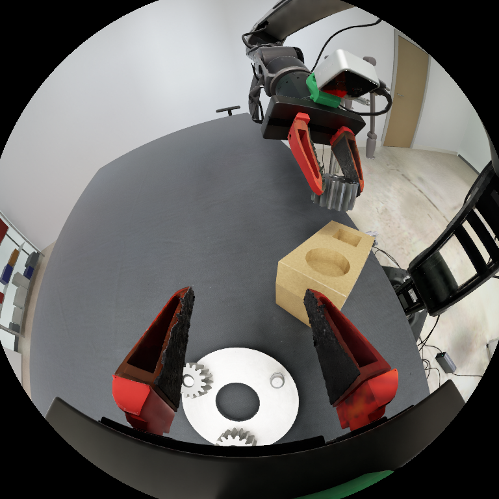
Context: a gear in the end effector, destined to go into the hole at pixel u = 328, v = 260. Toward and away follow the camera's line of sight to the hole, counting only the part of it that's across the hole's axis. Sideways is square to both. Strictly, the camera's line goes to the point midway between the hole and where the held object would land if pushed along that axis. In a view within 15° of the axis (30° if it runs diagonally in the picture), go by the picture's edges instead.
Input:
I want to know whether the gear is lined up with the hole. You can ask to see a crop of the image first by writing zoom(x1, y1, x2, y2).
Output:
zoom(260, 130, 440, 310)
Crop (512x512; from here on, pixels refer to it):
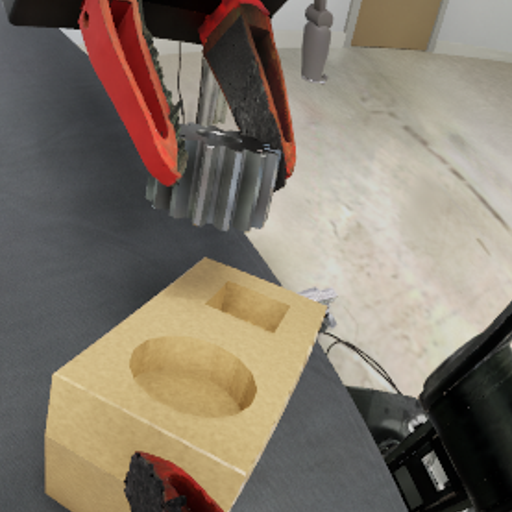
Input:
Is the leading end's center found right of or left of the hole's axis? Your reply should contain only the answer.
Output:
left
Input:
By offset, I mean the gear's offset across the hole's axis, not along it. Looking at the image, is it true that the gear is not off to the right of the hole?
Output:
Yes
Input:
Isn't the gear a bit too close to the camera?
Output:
No
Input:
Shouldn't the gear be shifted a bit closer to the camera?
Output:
Yes
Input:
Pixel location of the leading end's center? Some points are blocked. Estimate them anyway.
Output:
(206, 207)
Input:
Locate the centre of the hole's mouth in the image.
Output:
(194, 372)
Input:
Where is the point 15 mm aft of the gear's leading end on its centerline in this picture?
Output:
(213, 165)
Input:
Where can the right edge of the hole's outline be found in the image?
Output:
(256, 391)
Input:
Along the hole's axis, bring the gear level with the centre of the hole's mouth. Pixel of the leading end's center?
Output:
(182, 320)
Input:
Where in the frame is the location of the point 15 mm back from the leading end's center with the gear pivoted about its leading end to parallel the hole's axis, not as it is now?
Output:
(213, 165)
